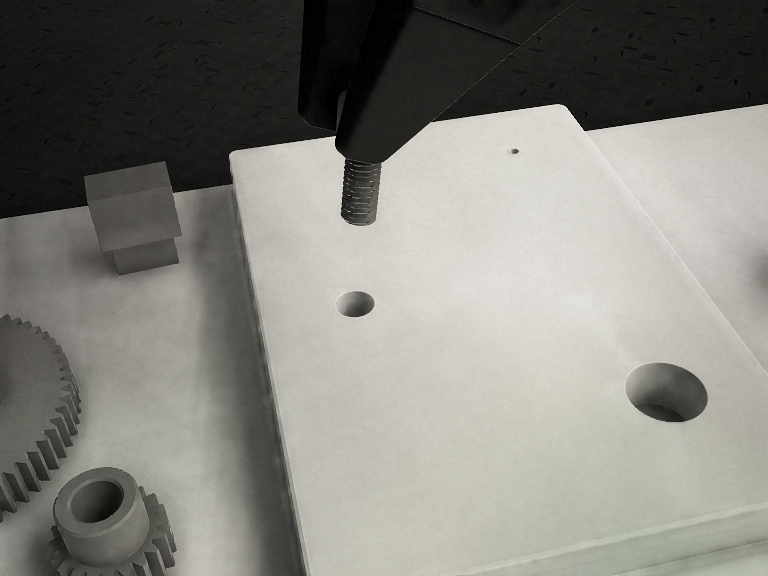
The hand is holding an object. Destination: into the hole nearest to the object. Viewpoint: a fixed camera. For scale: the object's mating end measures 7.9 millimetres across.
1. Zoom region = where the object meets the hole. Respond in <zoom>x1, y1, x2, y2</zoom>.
<zoom>280, 110, 530, 360</zoom>
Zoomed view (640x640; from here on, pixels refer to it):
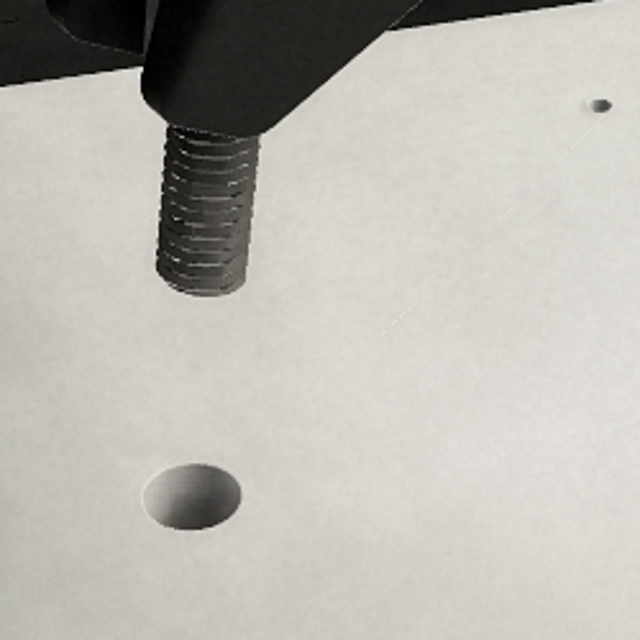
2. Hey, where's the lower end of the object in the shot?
(200, 273)
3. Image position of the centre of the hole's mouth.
(191, 495)
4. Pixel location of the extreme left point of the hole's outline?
(142, 498)
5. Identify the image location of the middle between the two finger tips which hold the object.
(165, 92)
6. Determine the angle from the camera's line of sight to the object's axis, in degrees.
57.9°
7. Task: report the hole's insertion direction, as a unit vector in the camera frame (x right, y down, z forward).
[0.03, 0.75, 0.66]
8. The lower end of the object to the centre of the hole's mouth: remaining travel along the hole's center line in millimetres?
24.6 mm
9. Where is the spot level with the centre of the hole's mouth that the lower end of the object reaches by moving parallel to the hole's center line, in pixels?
(212, 485)
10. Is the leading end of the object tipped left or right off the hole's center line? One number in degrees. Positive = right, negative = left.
-7.1
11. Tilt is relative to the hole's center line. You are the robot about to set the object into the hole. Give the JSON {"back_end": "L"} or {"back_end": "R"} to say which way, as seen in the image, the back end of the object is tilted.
{"back_end": "R"}
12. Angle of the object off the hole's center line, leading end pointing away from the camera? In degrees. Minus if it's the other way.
-4.4
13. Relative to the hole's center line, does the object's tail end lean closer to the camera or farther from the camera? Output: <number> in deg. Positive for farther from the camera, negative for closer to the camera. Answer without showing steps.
4.4
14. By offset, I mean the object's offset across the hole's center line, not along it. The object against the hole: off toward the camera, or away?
away
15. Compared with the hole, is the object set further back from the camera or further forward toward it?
Further back
